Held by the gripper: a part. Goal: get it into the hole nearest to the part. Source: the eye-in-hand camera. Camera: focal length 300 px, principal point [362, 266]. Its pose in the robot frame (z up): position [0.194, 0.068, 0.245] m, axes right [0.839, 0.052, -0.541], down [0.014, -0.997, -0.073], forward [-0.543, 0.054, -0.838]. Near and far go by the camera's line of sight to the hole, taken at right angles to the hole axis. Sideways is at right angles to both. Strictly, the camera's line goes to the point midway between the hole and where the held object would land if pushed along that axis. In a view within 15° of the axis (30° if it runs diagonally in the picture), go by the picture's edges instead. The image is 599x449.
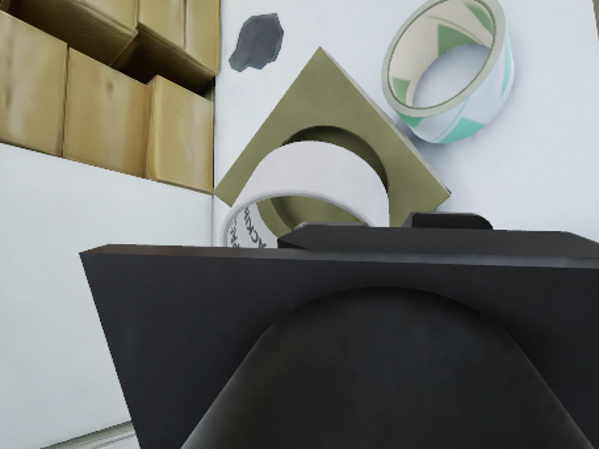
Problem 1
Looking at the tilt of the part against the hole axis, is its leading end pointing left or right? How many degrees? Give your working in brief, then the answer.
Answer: Leading end at [319, 209]
10 mm back along its center line: [317, 219]
If it were straight, that would be at [316, 215]
The difference has a component of 2.1 px right
At about 1.77 px/mm, that's 2.1 / 1.77 = 1.2 mm
Its rear end leans asin(1.2 / 10) = 7° that way, so its leading end points left
Final answer: left, 7°
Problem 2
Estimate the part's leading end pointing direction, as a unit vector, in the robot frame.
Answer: [-0.35, 0.75, -0.56]
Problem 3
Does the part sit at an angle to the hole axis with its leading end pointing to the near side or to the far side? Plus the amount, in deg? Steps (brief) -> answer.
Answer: Leading end at [319, 209]
10 mm back along its center line: [317, 219]
If it were straight, that would be at [316, 215]
The difference has a component of 3.4 px to the far side
At about 1.58 px/mm, that's 3.4 / 1.58 = 2.2 mm
Its rear end leans asin(2.2 / 10) = 13° that way, so its leading end points to the near side
Final answer: near side, 13°
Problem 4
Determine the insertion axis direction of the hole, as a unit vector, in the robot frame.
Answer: [-0.43, 0.56, -0.71]
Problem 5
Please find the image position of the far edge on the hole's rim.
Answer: [304, 238]
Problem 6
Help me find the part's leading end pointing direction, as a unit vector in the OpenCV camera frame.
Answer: [0.05, -0.71, 0.70]
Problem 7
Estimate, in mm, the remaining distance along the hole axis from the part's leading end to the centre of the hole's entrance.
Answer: Unclear from this far: about 21 to 44 mm. A closer look would settle it.
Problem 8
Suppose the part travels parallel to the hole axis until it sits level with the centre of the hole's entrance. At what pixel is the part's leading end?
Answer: [328, 192]
